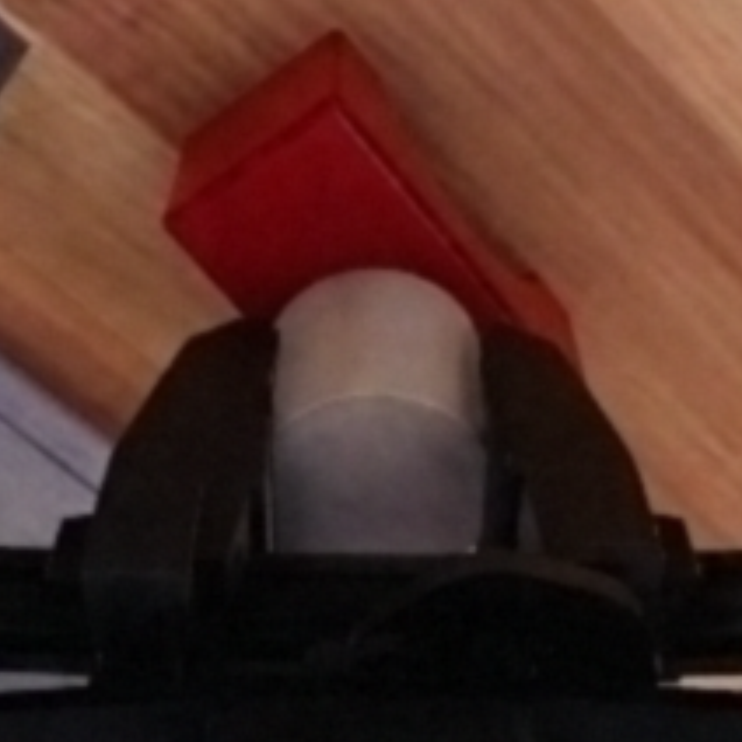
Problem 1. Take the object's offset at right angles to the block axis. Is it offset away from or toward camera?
Away
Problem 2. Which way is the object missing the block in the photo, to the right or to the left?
It's missing it to the left.
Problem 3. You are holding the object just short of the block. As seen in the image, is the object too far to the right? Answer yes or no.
No
